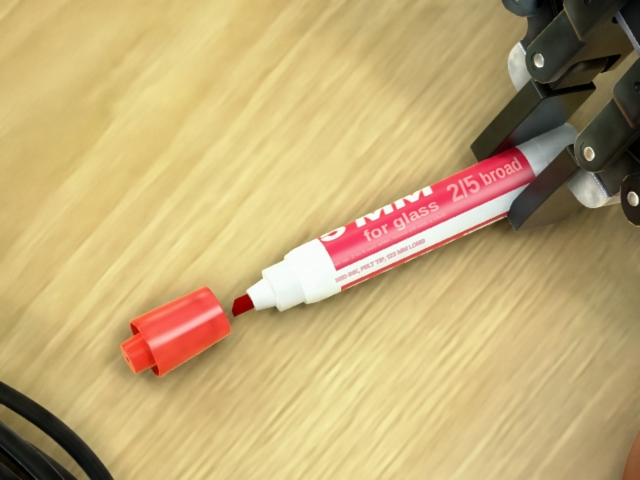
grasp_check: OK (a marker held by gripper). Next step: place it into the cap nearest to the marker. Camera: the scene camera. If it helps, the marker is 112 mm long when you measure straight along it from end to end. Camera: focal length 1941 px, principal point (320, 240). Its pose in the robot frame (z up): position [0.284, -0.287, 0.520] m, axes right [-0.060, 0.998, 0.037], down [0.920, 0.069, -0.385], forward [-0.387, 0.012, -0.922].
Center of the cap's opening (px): (217, 309)
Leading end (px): (231, 311)
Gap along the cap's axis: 3.4 mm
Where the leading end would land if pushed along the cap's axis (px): (220, 317)
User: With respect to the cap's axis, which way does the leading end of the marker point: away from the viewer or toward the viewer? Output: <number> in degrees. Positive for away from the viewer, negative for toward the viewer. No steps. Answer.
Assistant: 3
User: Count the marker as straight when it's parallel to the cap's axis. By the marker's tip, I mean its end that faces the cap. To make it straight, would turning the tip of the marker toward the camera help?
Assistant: Yes
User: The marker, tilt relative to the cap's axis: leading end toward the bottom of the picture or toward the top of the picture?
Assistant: Up
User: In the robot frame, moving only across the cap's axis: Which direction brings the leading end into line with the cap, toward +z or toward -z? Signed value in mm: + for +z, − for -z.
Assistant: 2.4
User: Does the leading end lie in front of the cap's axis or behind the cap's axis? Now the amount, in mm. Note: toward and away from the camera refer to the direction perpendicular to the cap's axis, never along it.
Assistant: Behind, 1.8 mm
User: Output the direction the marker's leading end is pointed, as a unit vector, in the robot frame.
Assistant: [0.50, -0.87, -0.03]
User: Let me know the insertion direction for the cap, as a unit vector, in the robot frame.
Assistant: [0.57, -0.82, 0.00]
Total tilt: 5 degrees
